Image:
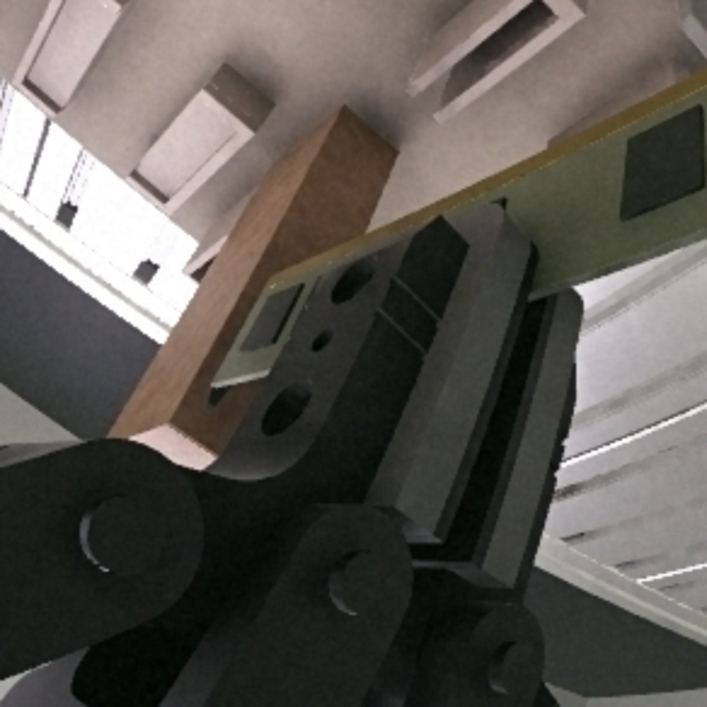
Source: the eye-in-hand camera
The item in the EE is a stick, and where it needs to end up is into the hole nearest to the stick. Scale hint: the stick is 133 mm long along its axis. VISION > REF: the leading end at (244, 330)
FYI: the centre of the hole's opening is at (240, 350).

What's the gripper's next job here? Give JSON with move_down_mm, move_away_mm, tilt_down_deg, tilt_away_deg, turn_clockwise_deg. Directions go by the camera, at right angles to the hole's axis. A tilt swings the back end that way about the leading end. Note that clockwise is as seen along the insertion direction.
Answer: {"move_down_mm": 3.0, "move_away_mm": 2.6, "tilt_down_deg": -6, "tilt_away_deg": 0, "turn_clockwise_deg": 0}
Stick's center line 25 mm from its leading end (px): (332, 298)
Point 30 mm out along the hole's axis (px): (332, 302)
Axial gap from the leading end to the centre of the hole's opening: 8.3 mm
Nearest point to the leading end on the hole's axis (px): (262, 338)
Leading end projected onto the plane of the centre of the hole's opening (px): (222, 341)
